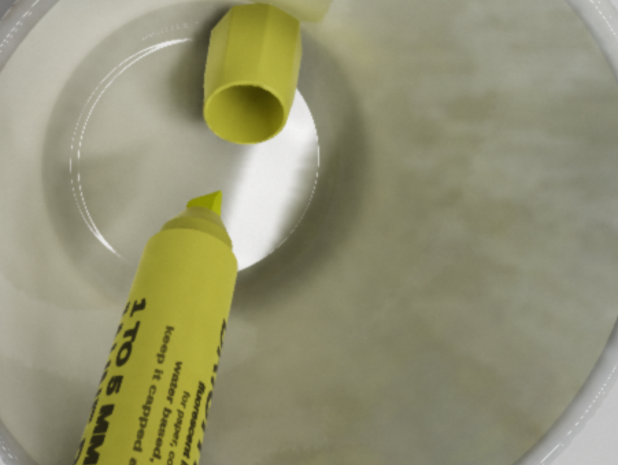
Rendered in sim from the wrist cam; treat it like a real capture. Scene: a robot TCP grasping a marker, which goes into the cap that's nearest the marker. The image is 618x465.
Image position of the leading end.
[211, 192]
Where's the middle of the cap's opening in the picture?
[245, 114]
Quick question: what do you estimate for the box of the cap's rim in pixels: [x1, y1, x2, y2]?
[206, 84, 284, 142]
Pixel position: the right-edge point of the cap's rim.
[283, 119]
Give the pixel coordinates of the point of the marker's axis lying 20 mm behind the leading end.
[188, 279]
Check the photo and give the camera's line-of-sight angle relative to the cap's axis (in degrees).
42°
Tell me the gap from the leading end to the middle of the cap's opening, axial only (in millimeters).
21.2 mm
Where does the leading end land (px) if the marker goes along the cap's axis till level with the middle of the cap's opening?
[225, 112]
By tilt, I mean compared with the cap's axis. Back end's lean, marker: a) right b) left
b
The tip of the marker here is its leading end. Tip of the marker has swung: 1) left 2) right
2
